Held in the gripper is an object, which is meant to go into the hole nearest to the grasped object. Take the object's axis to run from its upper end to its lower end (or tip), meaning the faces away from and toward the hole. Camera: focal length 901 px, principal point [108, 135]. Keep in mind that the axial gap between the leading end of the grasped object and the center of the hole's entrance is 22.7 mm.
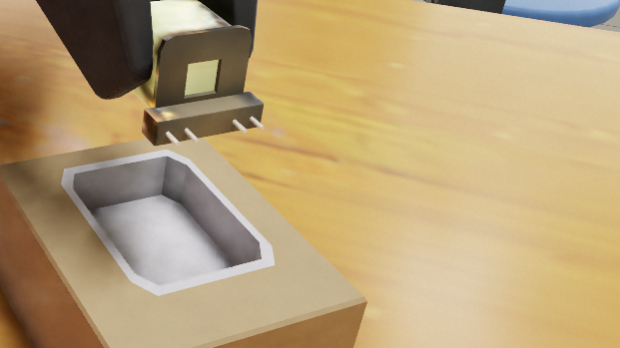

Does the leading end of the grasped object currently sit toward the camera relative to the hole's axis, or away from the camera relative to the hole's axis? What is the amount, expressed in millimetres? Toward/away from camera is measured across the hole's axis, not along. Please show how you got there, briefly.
Lower end at [174, 103], hole at [162, 214]
Gap along the axis ≈ 22.7 mm
Pushed straight in, it lands at [157, 227]
Its miss has a component of 14.3 px toward the camera
Scale that way ≈ 3.7 px/mm
Offset = 14.3 / 3.7 = 3.9 mm
Answer: toward, 3.9 mm
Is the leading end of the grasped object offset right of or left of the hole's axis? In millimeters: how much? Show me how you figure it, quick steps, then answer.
Lower end at [174, 103], hole at [162, 214]
Gap along the axis ≈ 22.7 mm
Pushed straight in, it lands at [157, 227]
Its miss has a component of 3.5 px left
Scale that way ≈ 6.25 px/mm
Offset = 3.5 / 6.25 = 0.6 mm
Answer: left, 0.6 mm
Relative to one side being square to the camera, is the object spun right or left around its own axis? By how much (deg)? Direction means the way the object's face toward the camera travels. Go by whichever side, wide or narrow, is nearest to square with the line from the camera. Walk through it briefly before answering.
Across its lower end, its midline runs from [121, 112] to [224, 95]
Square to the camera, that would run from [116, 97] to [232, 110]
So it's rolled about 31° right
Answer: right, 31°
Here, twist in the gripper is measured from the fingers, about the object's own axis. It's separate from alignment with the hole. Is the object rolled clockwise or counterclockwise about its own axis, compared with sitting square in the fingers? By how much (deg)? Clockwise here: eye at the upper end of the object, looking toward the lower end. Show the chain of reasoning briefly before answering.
Across its lower end, its midline runs from [121, 112] to [224, 95]
Square in the fingers, that would run from [122, 113] to [223, 94]
So it's rolled about 2° clockwise
Answer: clockwise, 2°
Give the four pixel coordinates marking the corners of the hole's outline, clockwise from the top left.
[63, 175], [176, 153], [272, 256], [146, 289]
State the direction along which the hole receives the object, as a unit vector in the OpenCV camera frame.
[-0.08, 0.85, 0.52]
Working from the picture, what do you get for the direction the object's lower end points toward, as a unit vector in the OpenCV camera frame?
[-0.07, 0.86, 0.51]
